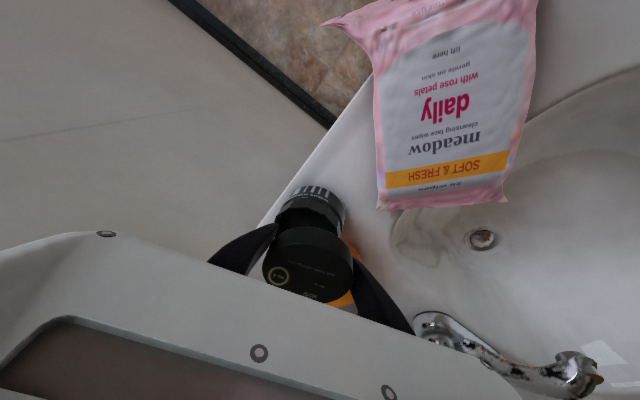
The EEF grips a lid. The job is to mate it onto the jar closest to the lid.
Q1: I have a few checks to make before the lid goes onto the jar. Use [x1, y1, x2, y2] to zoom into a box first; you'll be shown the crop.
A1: [250, 150, 420, 320]
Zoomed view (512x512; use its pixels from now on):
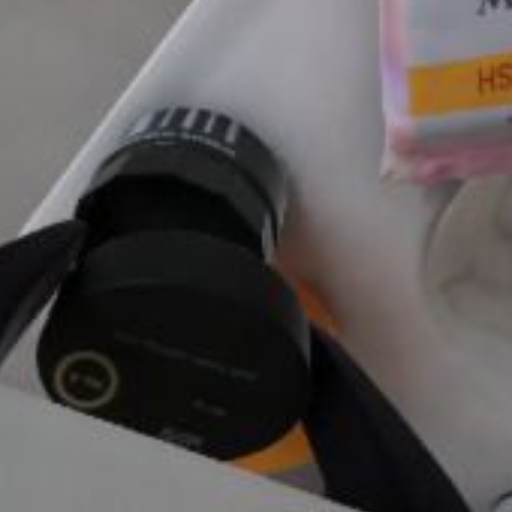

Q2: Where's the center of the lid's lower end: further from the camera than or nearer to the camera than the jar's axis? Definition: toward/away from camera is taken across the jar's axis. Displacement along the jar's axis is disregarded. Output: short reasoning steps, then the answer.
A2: Leading end at (181, 327), jar at (164, 259)
Gap along the axis ≈ 21.5 mm
Pushed straight on, it lands at (197, 278)
Its miss has a component of 5.8 px further from the camera
Scale that way ≈ 2.34 px/mm
Offset = 5.8 / 2.34 = 2.5 mm
Answer: Further

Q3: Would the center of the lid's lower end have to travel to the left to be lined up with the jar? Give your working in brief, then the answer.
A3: Leading end at (181, 327), jar at (164, 259)
Gap along the axis ≈ 21.5 mm
Pushed straight on, it lands at (197, 278)
Its miss has a component of 37.5 px to the right
Scale that way ≈ 3.15 px/mm
Offset = 37.5 / 3.15 = 11.9 mm
Answer: Yes

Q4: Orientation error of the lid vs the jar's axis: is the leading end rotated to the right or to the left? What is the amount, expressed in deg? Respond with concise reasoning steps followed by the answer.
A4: Leading end at (181, 327)
10 mm back along its center line: (176, 355)
If it were straight, that would be at (172, 354)
The difference has a component of 4.1 px to the right
At about 3.63 px/mm, that's 4.1 / 3.63 = 1.1 mm
Its rear end leans asin(1.1 / 10) = 6° that way, so its leading end points to the left
Answer: 6 deg left
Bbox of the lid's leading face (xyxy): [57, 228, 308, 408]
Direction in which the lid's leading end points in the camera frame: [0.10, -0.52, 0.85]
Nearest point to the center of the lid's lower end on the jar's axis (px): (144, 307)
